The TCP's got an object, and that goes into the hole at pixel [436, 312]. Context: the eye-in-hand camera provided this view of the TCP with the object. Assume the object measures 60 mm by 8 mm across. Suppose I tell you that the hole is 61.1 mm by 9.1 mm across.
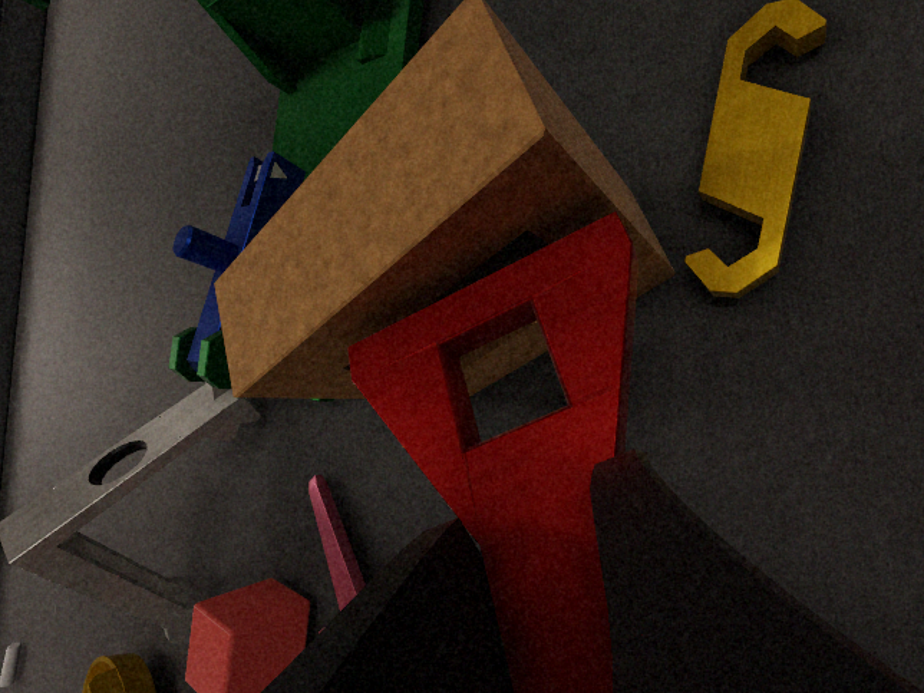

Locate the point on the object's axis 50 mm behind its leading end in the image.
(559, 549)

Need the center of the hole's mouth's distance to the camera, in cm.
10.6 cm

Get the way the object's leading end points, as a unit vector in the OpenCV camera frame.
[-0.29, -0.85, 0.43]

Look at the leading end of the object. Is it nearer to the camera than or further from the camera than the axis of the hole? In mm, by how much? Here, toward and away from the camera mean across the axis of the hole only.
Nearer, 14.7 mm

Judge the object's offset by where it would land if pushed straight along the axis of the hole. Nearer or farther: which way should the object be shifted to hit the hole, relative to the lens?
Farther

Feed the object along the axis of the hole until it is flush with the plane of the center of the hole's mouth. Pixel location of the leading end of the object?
(470, 265)

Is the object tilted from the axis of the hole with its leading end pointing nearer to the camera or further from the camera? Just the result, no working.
Further

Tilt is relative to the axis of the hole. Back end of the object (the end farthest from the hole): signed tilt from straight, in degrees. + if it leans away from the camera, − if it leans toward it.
-8°

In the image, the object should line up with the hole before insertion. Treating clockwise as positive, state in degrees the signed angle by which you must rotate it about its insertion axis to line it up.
-15°

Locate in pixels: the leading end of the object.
(481, 292)

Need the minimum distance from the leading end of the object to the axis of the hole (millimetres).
18.0 mm
